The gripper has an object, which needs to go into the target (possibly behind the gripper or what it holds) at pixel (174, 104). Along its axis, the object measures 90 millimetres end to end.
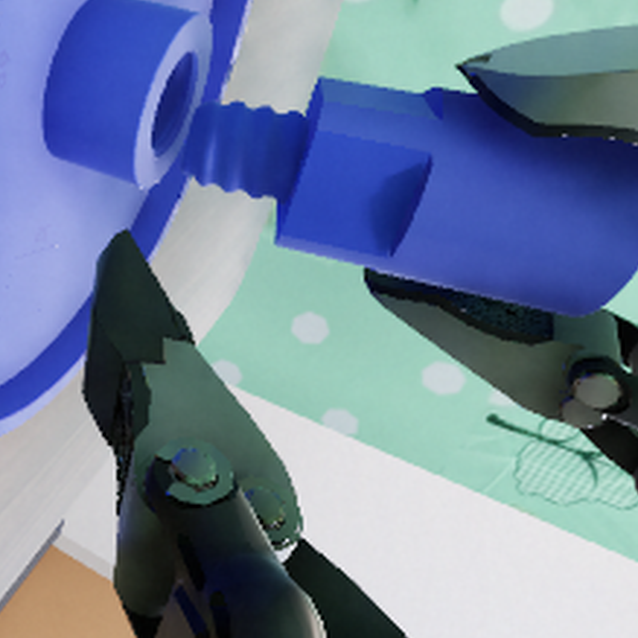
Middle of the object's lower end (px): (188, 138)
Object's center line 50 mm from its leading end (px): (404, 181)
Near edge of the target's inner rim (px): (159, 99)
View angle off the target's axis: 73 degrees
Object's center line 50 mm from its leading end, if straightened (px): (401, 203)
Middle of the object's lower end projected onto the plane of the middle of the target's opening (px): (168, 131)

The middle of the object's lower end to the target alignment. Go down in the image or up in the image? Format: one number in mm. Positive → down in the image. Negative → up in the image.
-7

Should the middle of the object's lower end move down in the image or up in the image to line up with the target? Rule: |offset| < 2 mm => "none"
Up

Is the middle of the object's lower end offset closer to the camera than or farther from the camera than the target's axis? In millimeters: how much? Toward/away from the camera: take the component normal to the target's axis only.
Hard to tell from this view: somewhere between 6 mm closer and 5 mm farther. A closer look or another angle would help.

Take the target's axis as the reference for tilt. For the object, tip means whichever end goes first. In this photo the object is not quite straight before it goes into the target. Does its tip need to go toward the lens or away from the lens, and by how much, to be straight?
Away from the lens, 13°

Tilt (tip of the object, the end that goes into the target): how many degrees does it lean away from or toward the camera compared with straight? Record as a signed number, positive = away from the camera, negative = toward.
-13°
